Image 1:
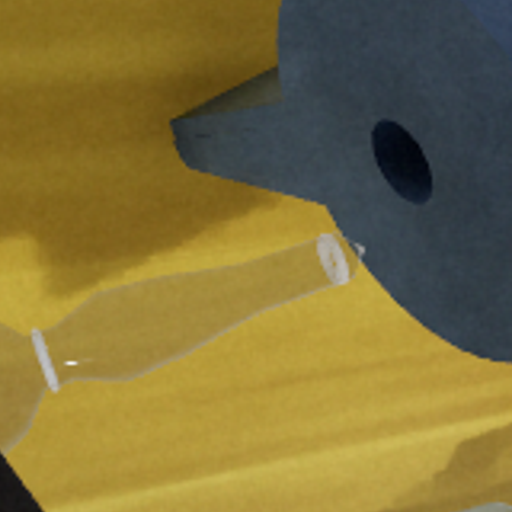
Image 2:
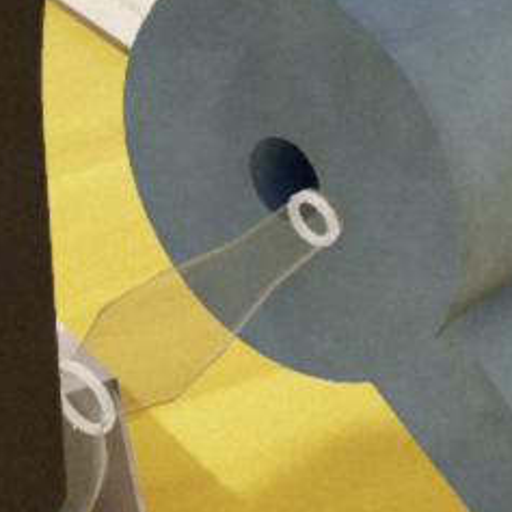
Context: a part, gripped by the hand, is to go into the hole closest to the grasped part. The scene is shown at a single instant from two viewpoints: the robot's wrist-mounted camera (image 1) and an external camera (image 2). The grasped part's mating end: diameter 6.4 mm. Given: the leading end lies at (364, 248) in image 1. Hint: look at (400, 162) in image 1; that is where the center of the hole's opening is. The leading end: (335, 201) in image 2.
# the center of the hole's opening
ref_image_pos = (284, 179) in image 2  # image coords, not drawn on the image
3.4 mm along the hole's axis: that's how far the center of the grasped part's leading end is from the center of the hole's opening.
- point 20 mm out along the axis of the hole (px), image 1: (190, 266)
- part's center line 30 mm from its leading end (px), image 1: (63, 353)
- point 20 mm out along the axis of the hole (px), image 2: (129, 267)
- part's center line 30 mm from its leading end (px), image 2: (98, 384)
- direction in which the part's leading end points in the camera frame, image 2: [0.67, -0.52, 0.52]
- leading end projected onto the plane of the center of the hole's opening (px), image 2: (360, 186)
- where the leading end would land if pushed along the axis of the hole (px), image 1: (398, 231)
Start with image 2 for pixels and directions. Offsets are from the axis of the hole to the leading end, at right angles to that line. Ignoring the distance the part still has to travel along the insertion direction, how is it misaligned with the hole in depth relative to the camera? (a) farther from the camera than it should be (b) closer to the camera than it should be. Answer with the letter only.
b
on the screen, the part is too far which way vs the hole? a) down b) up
a
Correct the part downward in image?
No
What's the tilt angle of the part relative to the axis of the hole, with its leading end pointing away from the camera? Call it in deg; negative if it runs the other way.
-5
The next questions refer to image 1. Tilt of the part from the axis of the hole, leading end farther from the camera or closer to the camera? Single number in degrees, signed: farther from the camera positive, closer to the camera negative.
-3
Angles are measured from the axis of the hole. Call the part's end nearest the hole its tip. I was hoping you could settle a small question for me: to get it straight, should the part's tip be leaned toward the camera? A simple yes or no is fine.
No
